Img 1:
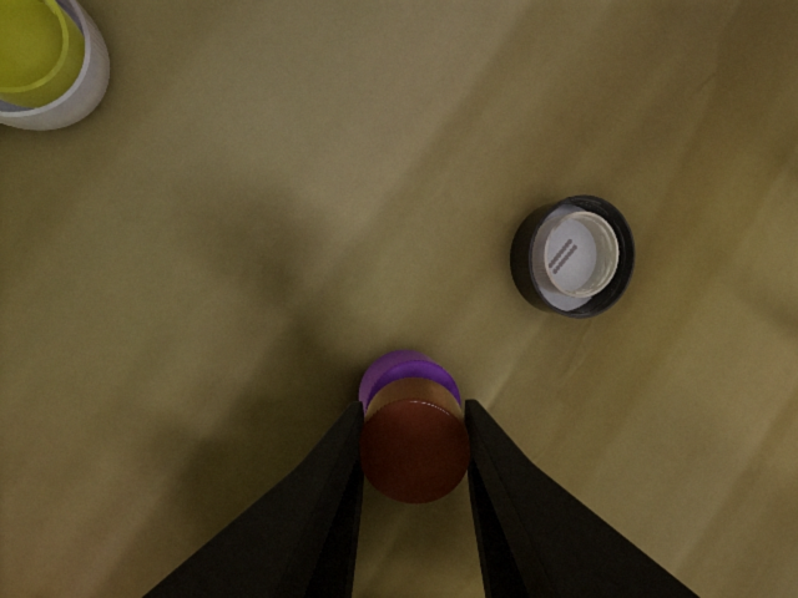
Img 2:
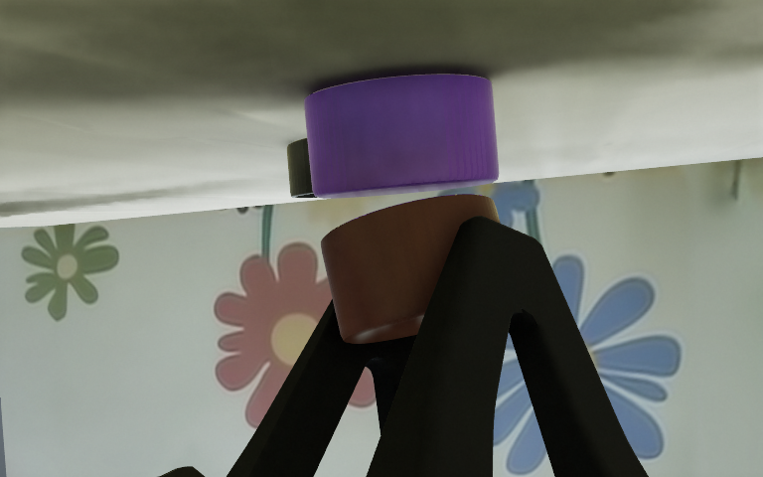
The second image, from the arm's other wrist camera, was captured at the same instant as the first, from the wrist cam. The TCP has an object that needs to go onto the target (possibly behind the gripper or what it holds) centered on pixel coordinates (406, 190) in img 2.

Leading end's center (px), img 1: [414, 424]
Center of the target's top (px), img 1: [415, 409]
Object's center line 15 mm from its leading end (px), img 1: [414, 449]
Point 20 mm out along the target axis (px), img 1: [435, 436]
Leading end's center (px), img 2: [407, 224]
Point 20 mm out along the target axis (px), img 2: [416, 308]
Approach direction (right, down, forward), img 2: [-0.09, -1.00, -0.02]
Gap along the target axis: 6 mm
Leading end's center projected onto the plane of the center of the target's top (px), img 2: [404, 189]
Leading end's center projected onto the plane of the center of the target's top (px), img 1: [409, 417]
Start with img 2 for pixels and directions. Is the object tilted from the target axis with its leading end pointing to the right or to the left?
Left
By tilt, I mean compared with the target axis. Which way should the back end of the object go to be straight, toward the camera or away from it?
Away from the camera, by 13°.
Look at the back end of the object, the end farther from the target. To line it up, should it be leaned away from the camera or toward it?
Away
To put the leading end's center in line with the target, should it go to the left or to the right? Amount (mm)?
0 mm
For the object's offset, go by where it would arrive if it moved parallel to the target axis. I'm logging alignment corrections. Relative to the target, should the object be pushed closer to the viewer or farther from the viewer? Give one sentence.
It should be pushed farther from the viewer.
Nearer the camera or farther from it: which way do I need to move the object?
Farther from it.
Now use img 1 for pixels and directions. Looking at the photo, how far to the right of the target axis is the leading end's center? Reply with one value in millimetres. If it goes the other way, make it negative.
-2
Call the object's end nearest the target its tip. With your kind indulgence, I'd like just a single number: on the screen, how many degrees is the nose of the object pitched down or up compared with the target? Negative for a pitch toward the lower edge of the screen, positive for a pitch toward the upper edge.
+3°
